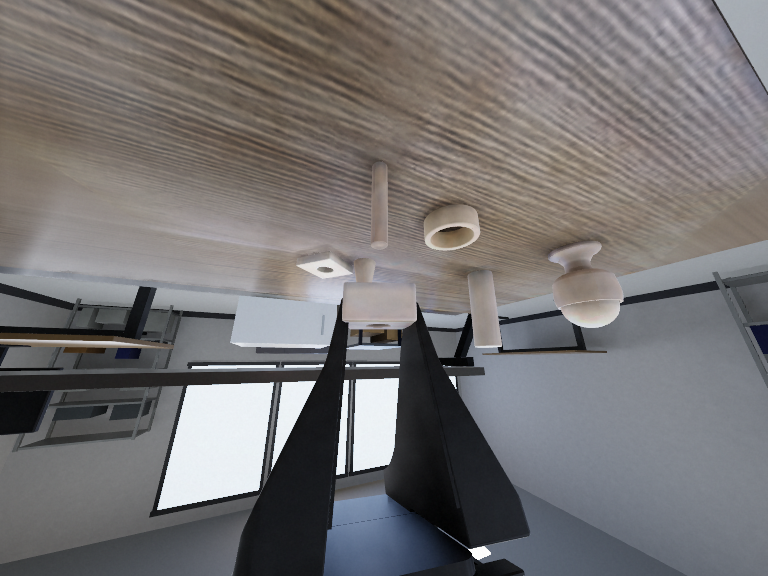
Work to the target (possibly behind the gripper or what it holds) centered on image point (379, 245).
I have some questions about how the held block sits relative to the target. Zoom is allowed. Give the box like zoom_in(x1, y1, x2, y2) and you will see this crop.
zoom_in(310, 210, 440, 340)
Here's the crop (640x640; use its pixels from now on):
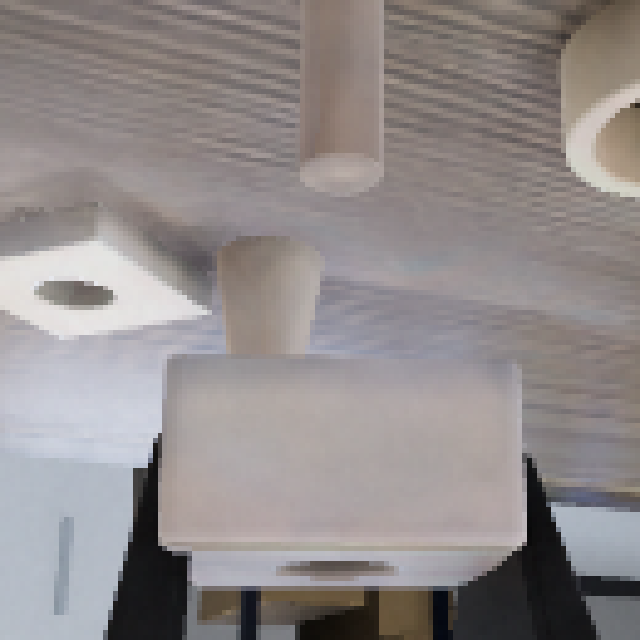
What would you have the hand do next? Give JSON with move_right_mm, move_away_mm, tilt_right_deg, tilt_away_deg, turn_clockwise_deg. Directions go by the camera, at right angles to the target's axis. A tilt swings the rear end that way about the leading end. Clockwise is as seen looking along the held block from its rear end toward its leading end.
{"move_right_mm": 0.1, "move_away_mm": 0.4, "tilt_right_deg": 0, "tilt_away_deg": -1, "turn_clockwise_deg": 0}
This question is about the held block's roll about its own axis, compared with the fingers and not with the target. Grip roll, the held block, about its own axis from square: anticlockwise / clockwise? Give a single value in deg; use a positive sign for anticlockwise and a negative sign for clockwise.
10
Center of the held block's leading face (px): x=338, y=403
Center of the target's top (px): x=341, y=176
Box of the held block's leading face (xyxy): [162, 353, 525, 440]
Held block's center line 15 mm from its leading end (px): x=339, y=561
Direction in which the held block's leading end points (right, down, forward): [-0.01, -0.96, 0.29]
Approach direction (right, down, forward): [0.00, -0.95, 0.31]
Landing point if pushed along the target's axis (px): x=339, y=174
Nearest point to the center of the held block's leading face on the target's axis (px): x=340, y=404
